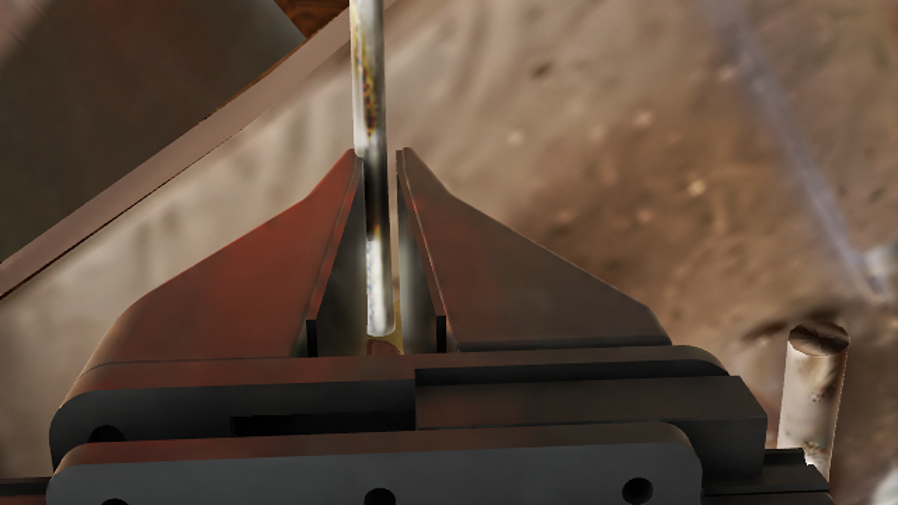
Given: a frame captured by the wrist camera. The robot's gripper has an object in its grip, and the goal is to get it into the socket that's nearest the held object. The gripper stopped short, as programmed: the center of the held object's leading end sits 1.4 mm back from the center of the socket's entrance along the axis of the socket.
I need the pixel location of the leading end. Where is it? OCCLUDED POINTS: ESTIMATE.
(379, 327)
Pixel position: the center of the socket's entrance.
(378, 352)
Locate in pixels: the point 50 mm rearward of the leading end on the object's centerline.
(368, 50)
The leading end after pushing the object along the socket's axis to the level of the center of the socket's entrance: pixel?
(378, 334)
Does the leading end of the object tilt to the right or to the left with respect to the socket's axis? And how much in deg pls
right, 8°
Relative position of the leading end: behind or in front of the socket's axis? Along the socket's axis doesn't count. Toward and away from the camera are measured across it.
behind
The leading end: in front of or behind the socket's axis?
behind
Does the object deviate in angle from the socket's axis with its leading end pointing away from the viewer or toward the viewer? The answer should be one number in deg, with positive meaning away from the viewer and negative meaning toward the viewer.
-2
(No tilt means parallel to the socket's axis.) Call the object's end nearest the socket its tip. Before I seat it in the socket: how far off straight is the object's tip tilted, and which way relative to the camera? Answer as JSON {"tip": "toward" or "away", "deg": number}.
{"tip": "toward", "deg": 2}
